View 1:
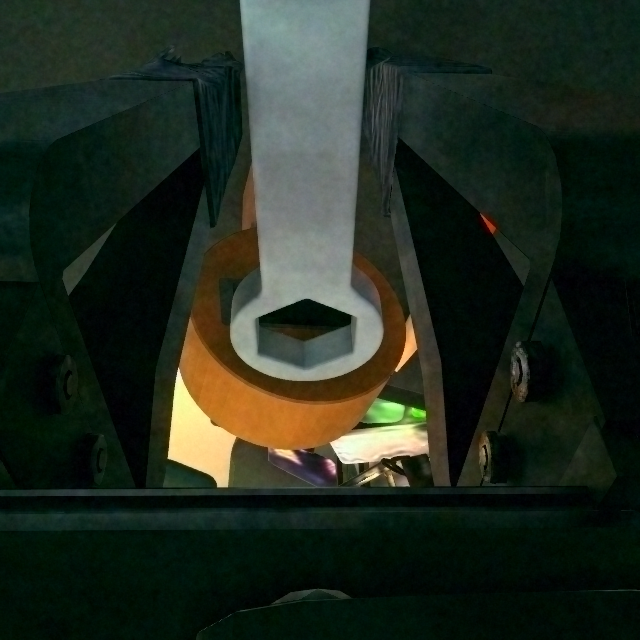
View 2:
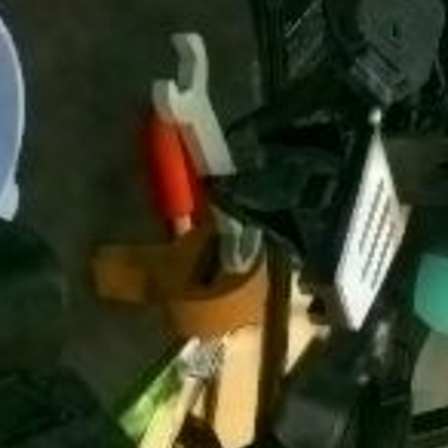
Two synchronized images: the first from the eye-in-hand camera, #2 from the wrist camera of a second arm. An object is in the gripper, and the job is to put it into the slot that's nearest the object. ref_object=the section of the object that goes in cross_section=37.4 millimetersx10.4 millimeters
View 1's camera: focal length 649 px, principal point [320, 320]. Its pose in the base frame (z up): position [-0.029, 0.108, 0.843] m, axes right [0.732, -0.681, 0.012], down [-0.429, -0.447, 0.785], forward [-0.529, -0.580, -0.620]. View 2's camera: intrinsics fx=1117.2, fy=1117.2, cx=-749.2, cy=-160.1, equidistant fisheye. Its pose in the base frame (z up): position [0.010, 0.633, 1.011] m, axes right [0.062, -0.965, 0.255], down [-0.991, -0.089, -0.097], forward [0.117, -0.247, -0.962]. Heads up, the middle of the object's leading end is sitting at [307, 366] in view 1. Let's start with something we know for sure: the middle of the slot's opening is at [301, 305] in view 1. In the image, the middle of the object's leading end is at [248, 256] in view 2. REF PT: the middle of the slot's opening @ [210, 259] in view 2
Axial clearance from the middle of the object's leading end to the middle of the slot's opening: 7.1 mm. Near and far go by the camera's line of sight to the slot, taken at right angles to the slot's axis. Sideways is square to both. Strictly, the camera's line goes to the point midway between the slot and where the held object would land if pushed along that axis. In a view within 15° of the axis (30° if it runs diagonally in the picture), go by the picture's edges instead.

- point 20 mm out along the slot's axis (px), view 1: [319, 262]
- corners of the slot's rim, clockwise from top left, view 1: [232, 282], [360, 290], [369, 328], [235, 321]
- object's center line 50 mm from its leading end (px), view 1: [305, 229]
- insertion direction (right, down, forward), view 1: [-0.28, 0.60, 0.75]
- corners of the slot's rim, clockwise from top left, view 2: [209, 235], [232, 236], [209, 285], [186, 284]
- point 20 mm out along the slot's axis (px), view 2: [206, 232]
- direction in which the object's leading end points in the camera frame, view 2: [0.67, 0.74, 0.07]
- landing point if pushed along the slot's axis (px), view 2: [249, 266]
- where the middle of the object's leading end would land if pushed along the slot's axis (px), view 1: [301, 380]
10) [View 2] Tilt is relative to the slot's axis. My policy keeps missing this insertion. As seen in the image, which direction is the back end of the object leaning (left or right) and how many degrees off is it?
Left, 10 degrees
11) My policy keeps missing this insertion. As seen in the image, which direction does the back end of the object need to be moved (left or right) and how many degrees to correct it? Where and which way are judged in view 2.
Right, 10 degrees
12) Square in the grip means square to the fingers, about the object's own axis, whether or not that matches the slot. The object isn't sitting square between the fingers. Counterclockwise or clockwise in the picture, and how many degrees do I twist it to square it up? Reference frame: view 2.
Clockwise, 2°
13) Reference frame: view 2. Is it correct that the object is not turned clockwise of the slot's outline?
No
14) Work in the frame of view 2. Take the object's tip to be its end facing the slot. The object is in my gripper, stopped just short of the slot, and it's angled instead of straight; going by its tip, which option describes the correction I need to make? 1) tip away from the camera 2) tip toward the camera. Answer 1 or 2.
2
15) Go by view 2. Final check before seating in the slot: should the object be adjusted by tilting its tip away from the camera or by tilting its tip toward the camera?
It should be adjusted by tilting its tip 13° toward the camera.
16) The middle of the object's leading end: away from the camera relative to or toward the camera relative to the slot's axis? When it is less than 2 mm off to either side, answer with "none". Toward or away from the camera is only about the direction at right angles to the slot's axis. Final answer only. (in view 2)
toward
